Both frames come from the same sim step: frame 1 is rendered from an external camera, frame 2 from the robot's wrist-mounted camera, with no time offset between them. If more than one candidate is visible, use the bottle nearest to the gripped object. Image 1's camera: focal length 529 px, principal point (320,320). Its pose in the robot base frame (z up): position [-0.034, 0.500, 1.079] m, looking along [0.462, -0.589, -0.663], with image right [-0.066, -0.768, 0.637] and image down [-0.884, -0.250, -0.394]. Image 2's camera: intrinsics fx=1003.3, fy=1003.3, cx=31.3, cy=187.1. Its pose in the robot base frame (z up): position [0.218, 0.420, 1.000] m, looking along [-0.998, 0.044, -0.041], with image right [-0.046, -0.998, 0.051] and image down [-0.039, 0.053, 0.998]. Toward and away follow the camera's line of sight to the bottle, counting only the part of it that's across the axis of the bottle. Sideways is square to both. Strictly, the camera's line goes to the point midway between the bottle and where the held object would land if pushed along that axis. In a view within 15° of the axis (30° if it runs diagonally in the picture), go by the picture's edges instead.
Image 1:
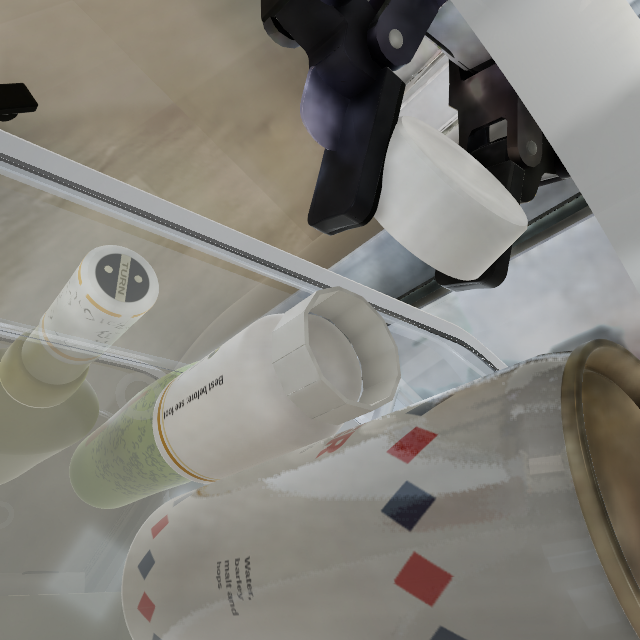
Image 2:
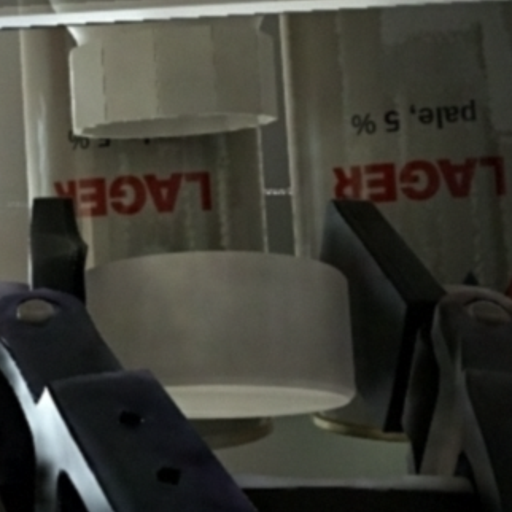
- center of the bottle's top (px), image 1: (355,345)
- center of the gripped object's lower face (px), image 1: (418,222)
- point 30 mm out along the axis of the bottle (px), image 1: (437,302)
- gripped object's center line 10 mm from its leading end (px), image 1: (443,194)
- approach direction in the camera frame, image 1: [-0.64, 0.39, 0.66]
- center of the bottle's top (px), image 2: (173,127)
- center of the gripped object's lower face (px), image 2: (203,286)
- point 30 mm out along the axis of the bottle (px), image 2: (182,287)
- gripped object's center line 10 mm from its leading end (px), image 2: (206,348)
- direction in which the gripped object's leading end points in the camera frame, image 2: [0.01, -0.95, 0.32]
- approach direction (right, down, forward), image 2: [-0.05, -1.00, 0.04]
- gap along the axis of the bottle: 28 mm
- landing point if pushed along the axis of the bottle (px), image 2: (193,111)
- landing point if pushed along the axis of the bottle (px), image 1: (349,269)
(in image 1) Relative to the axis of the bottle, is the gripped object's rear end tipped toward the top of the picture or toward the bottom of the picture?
up
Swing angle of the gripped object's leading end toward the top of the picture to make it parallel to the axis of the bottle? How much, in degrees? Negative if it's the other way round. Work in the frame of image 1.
15
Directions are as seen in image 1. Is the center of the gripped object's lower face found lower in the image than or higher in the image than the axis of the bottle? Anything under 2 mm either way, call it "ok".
higher
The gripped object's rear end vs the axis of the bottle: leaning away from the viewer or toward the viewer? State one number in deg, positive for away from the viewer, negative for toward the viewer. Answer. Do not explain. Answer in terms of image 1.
8
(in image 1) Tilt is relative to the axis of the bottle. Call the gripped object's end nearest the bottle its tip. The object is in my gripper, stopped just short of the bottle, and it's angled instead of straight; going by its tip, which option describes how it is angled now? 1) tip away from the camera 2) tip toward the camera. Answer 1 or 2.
2
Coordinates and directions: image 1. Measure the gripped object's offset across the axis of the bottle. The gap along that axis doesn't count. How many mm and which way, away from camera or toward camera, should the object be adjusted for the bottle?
17 mm toward the camera.
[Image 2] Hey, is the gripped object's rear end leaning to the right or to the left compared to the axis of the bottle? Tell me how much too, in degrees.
1° left
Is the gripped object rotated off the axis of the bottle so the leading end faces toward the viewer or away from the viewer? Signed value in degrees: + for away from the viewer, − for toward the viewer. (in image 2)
17
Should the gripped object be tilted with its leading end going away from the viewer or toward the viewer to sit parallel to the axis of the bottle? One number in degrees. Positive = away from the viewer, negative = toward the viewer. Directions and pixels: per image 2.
-17
